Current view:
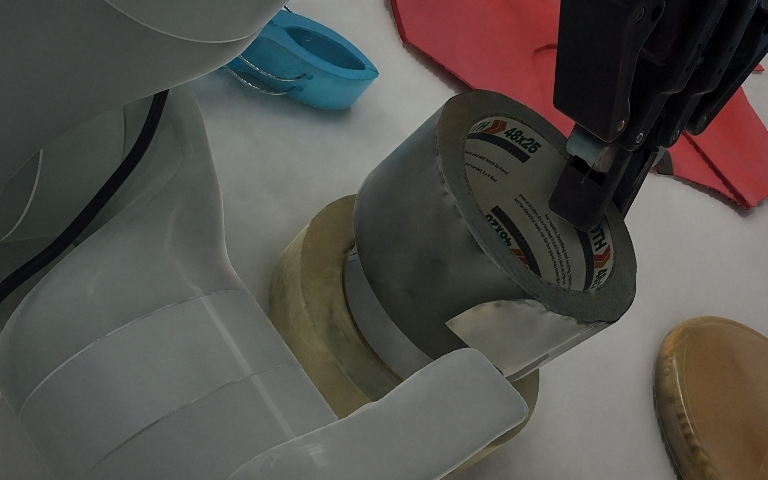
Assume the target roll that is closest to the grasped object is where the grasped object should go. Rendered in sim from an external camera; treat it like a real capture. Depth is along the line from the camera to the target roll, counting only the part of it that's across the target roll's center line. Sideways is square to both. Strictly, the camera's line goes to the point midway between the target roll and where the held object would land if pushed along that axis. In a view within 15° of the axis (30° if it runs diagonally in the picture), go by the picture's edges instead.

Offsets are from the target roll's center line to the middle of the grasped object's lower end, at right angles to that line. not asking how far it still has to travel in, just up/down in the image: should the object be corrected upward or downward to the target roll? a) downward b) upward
a
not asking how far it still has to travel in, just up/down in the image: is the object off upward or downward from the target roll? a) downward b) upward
b
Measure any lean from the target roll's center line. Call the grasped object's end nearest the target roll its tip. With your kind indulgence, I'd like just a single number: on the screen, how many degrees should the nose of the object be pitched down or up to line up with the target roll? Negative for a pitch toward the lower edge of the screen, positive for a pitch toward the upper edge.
-3.7°
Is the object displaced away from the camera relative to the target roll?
Yes
